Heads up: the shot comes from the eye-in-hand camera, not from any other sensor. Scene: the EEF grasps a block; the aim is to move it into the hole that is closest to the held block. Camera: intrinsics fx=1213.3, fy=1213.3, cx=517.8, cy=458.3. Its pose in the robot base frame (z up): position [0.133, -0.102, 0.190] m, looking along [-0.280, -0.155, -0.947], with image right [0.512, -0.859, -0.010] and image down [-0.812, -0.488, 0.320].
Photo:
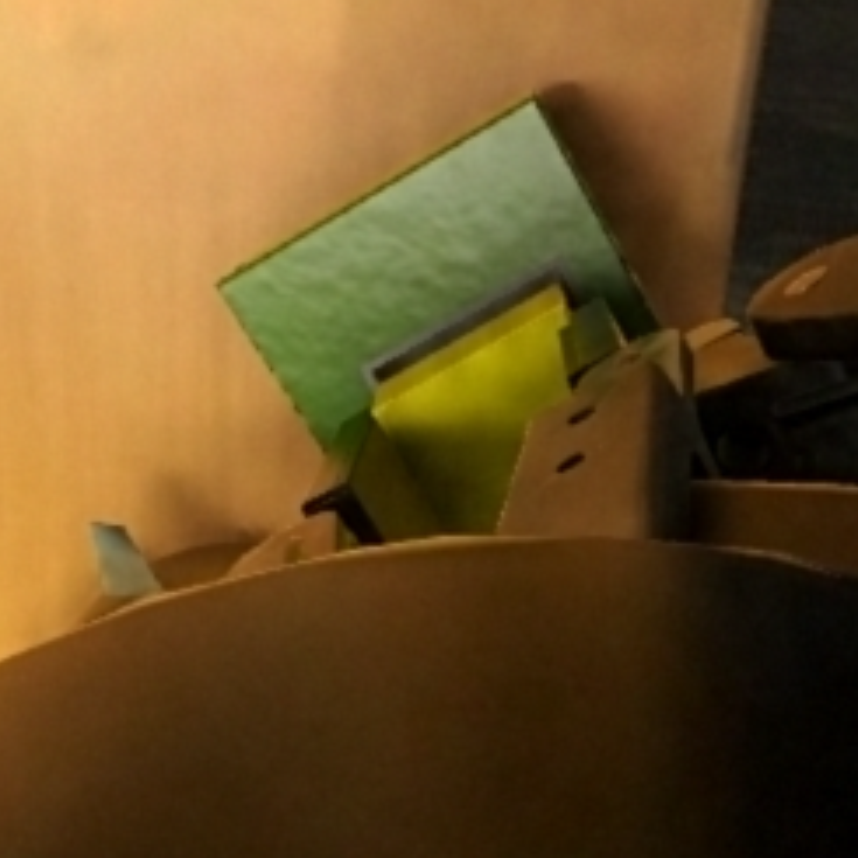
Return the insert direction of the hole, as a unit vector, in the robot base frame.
[0.00, 0.00, -1.00]
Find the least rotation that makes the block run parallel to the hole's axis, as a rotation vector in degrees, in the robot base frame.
[-2, 0, 0]
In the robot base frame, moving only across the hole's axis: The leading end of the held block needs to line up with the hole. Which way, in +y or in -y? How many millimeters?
-y, 0.2 mm
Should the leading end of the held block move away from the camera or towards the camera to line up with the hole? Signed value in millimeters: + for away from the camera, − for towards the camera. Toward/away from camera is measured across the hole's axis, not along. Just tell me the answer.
0.6
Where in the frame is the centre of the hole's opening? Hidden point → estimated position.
(506, 405)
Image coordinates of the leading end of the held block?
(507, 412)
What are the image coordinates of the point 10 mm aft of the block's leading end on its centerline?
(508, 434)
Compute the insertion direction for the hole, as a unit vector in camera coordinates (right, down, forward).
[0.01, -0.32, 0.95]
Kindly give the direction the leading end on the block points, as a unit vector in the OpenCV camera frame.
[-0.02, -0.34, 0.94]
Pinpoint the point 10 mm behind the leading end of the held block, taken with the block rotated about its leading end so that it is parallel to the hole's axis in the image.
(505, 433)
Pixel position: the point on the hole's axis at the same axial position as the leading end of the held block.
(506, 416)
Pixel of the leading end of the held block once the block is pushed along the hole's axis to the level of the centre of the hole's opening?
(507, 402)
